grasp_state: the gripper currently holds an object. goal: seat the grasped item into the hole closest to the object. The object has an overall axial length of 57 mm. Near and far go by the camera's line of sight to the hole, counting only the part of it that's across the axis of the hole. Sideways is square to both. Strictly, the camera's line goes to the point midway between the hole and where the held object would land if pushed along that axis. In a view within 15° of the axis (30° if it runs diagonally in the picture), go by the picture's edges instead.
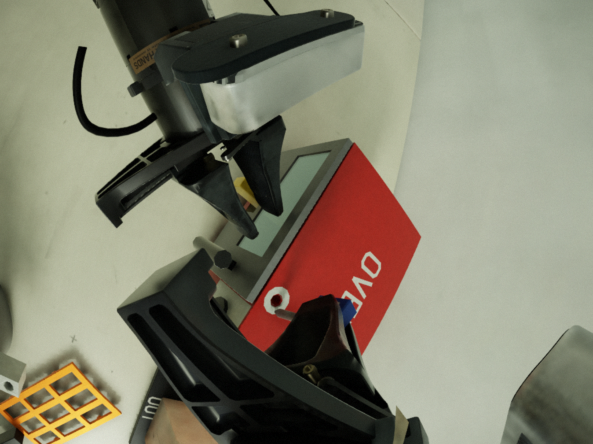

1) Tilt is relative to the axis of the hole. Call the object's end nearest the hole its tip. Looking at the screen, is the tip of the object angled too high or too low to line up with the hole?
Too low
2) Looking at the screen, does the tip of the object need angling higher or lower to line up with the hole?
Higher
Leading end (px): [275, 311]
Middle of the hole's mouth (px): [277, 300]
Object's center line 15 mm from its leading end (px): [288, 315]
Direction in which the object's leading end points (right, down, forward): [-0.63, 0.09, 0.78]
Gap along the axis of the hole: 1 mm
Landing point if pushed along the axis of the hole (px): [274, 311]
